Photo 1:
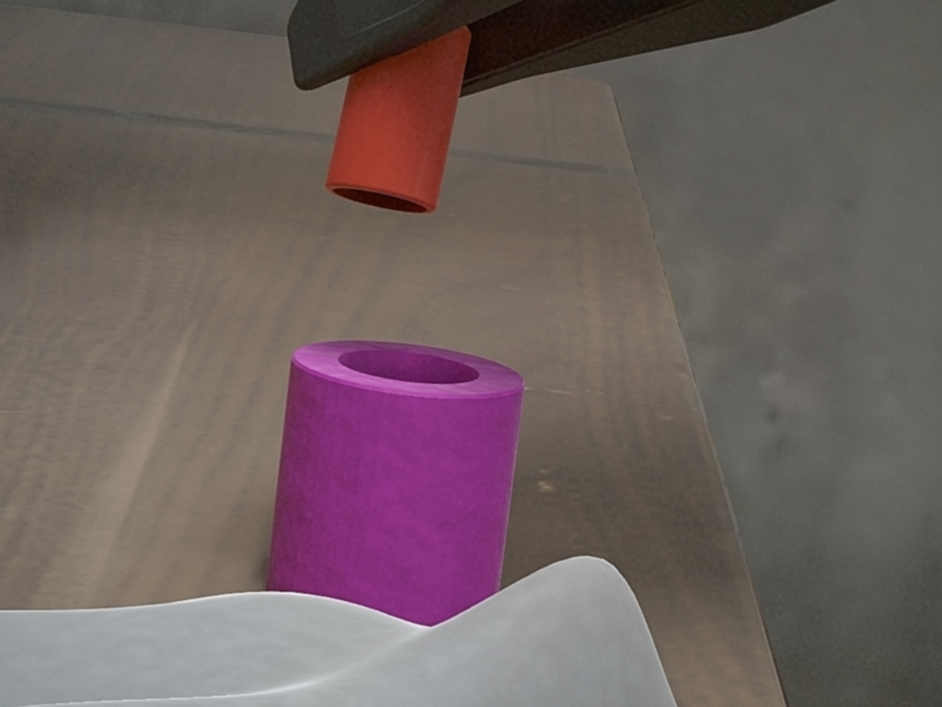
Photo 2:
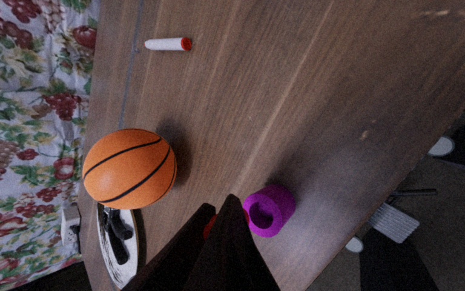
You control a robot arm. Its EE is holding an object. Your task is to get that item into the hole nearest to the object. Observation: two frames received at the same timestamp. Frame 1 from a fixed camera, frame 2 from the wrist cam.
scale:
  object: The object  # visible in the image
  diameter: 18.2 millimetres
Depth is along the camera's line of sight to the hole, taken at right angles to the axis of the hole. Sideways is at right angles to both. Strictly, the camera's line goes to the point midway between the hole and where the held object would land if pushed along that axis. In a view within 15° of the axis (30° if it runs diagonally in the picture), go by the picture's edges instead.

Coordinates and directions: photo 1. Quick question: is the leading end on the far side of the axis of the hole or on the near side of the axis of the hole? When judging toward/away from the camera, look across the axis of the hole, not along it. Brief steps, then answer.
Photo 1: leading end at (380, 200), hole at (408, 366)
Photo 2: leading end at (238, 218), hole at (260, 215)
Let g be the gap along the axis, d the offset away from photo 1's camera, and s the offset to the right in photo 1
s ≈ -7.6 mm
In photo 1 it looks 25.7 mm out along the axis: 0.98 g + 0.2 d = 25.7
In photo 2 it looks 15.0 mm out along the axis: 0.58 g - 0.78 d - 0.22 s = 15.0
Solving: g = 25.8 mm, d = 2.1 mm
Answer: far side

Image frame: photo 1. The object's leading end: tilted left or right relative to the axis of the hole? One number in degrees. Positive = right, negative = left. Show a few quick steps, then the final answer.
Leading end at (380, 200)
20 mm back along its center line: (406, 78)
If it were straight, that would be at (394, 75)
The difference has a component of 11.7 px right
At about 6.32 px/mm, that's 11.7 / 6.32 = 1.9 mm
Its rear end leans asin(1.9 / 20) = 5° that way, so its leading end points left
Answer: -5

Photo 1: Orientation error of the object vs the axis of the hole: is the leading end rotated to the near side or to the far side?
near side
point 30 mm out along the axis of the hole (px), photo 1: (430, 182)
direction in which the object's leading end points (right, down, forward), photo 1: [-0.21, 0.97, -0.11]
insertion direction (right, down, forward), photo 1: [-0.12, 0.97, 0.20]
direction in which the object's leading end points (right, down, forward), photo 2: [0.38, 0.18, 0.91]
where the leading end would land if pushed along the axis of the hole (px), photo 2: (254, 207)
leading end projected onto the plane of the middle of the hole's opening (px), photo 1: (361, 358)

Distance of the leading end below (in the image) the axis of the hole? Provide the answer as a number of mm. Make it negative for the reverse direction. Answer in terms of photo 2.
-7.9

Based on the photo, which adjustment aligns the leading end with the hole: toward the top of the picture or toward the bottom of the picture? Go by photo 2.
down
